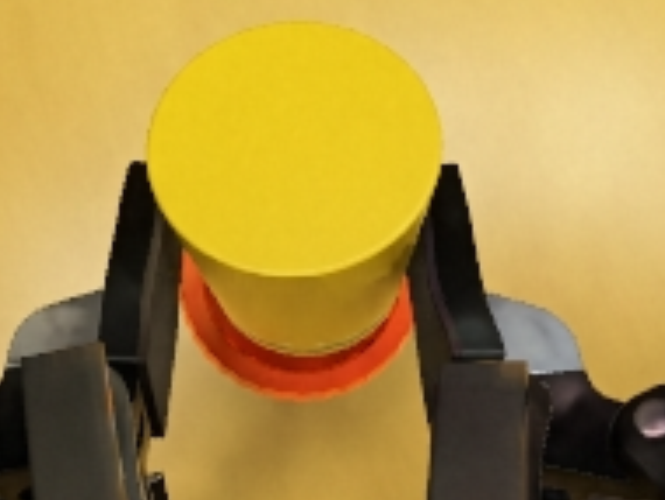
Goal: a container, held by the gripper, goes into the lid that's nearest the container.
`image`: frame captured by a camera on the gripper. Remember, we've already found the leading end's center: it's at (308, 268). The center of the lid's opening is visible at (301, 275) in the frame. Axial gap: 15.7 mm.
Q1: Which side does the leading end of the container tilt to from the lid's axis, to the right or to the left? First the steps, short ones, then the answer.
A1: Leading end at (308, 268)
30 mm back along its center line: (299, 197)
If it were straight, that would be at (317, 231)
The difference has a component of 16.5 px to the left
At about 6.45 px/mm, that's 16.5 / 6.45 = 2.6 mm
Its top leans asin(2.6 / 30) = 5° that way, so its leading end points to the right
Final answer: Right

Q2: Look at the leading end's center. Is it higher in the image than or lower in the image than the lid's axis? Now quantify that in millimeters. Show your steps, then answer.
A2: Leading end at (308, 268), lid at (301, 275)
Gap along the axis ≈ 15.7 mm
Pushed straight in, it lands at (304, 283)
Its miss has a component of 7.4 px toward the bottom of the picture
Scale that way ≈ 4.85 px/mm
Offset = 7.4 / 4.85 = 1.5 mm
Final answer: Lower, 1.5 mm

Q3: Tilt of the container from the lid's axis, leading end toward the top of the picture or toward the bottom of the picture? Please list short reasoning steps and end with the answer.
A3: Leading end at (308, 268)
30 mm back along its center line: (299, 197)
If it were straight, that would be at (317, 231)
The difference has a component of 34.8 px toward the top of the picture
At about 6.15 px/mm, that's 34.8 / 6.15 = 5.7 mm
Its top leans asin(5.7 / 30) = 11° that way, so its leading end points toward the bottom of the picture
Final answer: Down
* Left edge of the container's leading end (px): (214, 270)
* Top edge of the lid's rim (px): (301, 182)
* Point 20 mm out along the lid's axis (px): (306, 255)
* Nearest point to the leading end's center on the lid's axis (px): (305, 260)
